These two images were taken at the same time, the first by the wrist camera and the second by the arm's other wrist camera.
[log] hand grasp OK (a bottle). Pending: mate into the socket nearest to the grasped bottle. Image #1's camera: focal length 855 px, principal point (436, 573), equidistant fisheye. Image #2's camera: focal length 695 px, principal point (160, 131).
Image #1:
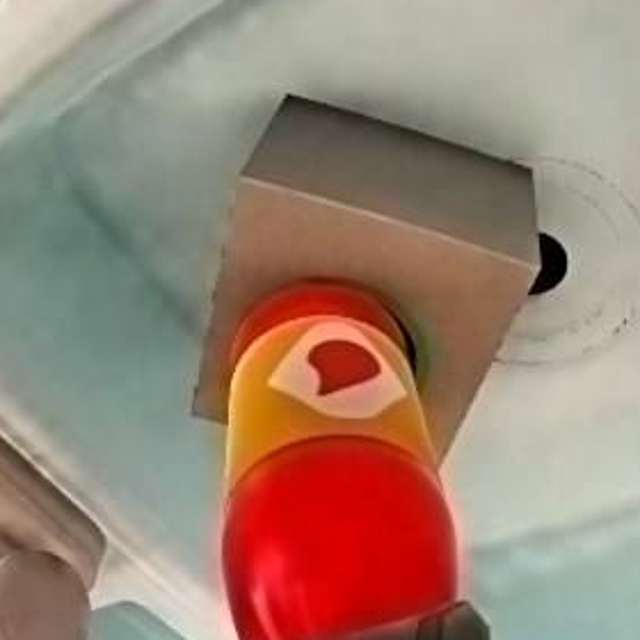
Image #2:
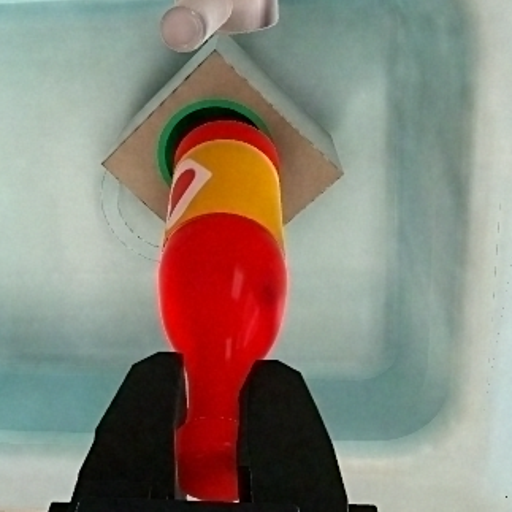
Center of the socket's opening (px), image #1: (330, 359)
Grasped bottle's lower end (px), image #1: (318, 360)
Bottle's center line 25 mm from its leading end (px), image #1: (326, 434)
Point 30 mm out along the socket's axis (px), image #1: (305, 465)
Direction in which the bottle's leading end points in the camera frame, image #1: [-0.16, -0.69, 0.70]
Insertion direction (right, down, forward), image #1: [0.05, -0.78, 0.62]
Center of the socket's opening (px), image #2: (215, 156)
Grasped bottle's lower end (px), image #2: (226, 162)
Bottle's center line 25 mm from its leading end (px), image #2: (224, 209)
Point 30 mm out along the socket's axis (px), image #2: (210, 190)
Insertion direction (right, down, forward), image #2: [0.13, -0.29, 0.95]
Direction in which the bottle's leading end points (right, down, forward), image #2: [0.10, -0.52, 0.85]
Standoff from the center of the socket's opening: 4.8 mm
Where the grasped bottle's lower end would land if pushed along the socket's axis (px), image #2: (226, 157)
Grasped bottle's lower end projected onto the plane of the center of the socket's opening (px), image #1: (322, 345)
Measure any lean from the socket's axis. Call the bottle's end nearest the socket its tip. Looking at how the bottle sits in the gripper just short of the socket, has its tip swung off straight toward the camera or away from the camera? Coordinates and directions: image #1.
Its tip has swung 10.3° away from the camera.
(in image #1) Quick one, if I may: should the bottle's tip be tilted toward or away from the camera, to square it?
Toward
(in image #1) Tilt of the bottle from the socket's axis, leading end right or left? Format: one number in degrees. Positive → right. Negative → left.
-9.9
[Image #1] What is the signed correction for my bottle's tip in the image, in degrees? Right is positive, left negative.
9.9°
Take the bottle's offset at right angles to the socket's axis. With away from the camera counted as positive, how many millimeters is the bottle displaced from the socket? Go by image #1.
-2.9 mm
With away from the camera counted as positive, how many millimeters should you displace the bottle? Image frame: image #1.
2.9 mm
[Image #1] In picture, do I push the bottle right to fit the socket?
Yes
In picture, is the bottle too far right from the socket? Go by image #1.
No
